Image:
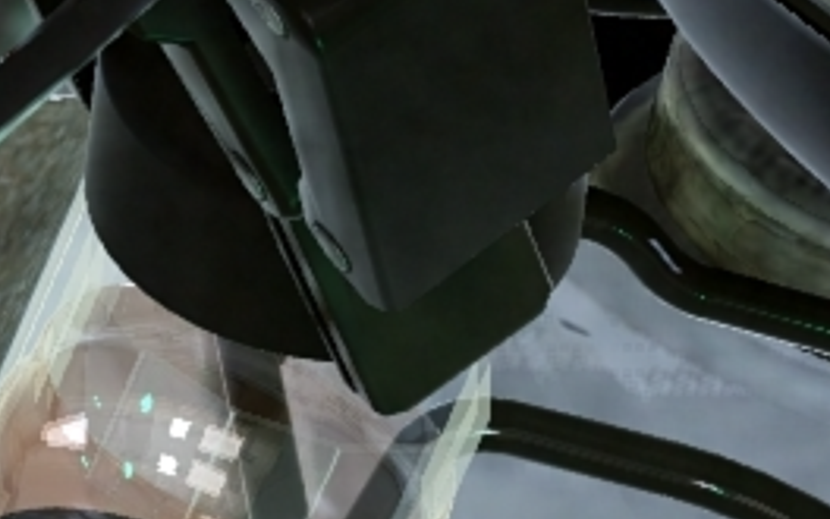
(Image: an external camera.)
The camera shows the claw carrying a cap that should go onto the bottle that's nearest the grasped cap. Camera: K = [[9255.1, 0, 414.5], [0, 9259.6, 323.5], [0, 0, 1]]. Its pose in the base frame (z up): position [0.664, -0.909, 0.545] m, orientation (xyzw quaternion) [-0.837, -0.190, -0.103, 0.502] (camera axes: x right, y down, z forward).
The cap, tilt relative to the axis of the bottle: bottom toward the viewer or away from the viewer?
away
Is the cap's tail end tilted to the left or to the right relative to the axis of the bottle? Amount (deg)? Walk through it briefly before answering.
Bottom at [333, 199]
10 mm back along its center line: [342, 122]
If it were straight, that would be at [369, 118]
The difference has a component of 23.0 px to the left
At about 10.1 px/mm, that's 23.0 / 10.1 = 2.3 mm
Its tail end leans asin(2.3 / 10) = 13° that way, so its bottom points to the right
=> left, 13 degrees
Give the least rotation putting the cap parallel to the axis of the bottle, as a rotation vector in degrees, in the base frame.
[-14, 13, 0]
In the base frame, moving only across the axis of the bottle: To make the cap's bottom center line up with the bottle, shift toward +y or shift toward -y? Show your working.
Move to the right ≈ 1.1 mm, along [1.00, 0.04, 0.00]
Move away from the viewer ≈ -6.2 mm, along [-0.04, 1.00, 0.00]
y: 1.1 × 0.04 + -6.2 × 1.0 = -6.2 mm
=> -y
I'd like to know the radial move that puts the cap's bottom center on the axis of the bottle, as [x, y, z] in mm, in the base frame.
[1.3, -6.1, 0.0]
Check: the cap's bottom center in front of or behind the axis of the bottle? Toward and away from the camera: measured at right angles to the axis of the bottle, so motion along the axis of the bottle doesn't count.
behind
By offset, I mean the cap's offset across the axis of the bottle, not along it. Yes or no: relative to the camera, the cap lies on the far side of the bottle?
Yes
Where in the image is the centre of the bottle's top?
[290, 322]
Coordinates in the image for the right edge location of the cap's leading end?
[574, 260]
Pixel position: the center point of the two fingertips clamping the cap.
[315, 215]
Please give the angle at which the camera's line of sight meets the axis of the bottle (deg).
61 degrees
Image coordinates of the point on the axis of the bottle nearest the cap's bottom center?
[331, 231]
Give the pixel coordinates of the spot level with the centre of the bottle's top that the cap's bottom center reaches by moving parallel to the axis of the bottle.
[292, 290]
